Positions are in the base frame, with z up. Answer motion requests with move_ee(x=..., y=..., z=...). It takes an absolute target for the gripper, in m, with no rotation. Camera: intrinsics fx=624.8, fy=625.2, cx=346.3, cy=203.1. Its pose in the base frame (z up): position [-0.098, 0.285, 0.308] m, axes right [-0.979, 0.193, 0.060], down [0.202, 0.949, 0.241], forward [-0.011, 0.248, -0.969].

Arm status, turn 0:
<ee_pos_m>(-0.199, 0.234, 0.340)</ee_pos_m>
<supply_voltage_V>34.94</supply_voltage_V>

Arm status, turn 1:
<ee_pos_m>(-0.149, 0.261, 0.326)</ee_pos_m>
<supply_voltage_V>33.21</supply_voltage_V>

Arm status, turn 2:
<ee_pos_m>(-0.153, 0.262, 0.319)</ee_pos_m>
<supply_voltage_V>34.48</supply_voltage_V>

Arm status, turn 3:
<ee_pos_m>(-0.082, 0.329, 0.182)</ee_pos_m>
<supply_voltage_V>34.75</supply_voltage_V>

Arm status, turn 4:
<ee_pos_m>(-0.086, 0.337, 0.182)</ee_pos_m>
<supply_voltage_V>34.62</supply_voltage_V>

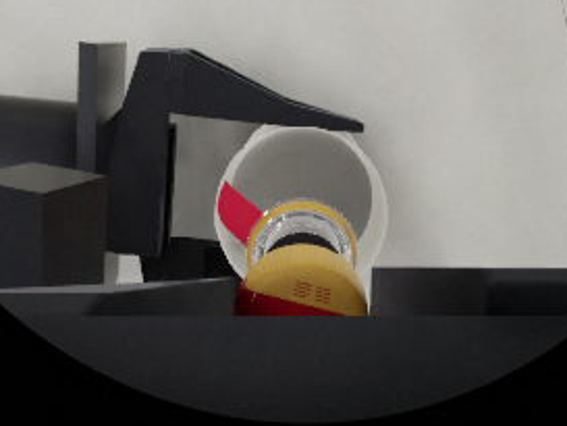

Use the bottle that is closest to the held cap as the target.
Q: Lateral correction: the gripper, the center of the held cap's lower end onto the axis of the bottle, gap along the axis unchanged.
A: move_ee(x=-0.086, y=0.337, z=0.182)
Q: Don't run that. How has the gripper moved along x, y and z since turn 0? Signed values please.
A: (0.113, 0.103, -0.158)
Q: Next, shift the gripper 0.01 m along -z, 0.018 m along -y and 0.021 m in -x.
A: move_ee(x=-0.107, y=0.319, z=0.172)
